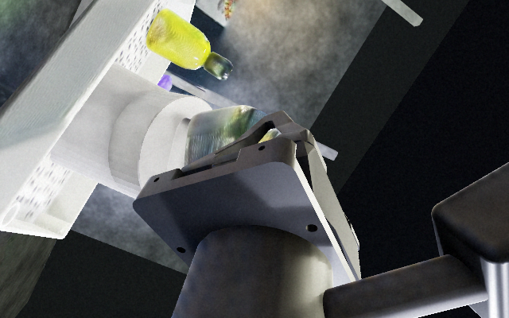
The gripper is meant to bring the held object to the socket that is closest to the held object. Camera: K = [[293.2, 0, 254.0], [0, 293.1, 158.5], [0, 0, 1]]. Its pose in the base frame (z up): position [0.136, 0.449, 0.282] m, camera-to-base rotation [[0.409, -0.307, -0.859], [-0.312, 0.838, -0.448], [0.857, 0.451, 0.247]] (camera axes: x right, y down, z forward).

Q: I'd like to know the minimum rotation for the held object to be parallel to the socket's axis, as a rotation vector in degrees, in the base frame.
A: [3, -22, 1]
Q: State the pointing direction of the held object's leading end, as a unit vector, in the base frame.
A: [-0.90, -0.13, -0.42]
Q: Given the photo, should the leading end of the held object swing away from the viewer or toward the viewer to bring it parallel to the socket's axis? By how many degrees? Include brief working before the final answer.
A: Leading end at (202, 150)
10 mm back along its center line: (209, 150)
If it were straight, that would be at (212, 153)
The difference has a component of 2.5 px toward the viewer
At about 0.69 px/mm, that's 2.5 / 0.69 = 3.6 mm
Its back end leans asin(3.6 / 10) = 21° that way, so its leading end points away from the viewer
Answer: toward, 21°
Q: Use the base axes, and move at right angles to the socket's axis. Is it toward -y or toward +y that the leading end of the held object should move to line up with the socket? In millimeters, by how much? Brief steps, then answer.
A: Move toward the bottom of the picture ≈ 7.3 mm, along [-0.38, 0.91, 0.19]
Move away from the viewer ≈ -0.1 mm, along [-0.64, -0.41, 0.65]
y: 7.3 × 0.91 + -0.1 × -0.41 = 6.7 mm
Answer: +y, 6.7 mm
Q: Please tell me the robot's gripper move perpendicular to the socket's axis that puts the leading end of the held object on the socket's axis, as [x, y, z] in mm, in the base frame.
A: [-2.7, 6.6, 1.4]
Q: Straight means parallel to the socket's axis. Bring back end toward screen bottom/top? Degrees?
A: Toward screen bottom, 8°
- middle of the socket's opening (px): (186, 154)
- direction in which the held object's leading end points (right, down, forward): [-0.68, -0.02, 0.73]
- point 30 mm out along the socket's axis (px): (213, 162)
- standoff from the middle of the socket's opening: 16.1 mm
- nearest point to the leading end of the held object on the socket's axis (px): (200, 158)
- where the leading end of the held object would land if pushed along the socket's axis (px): (188, 146)
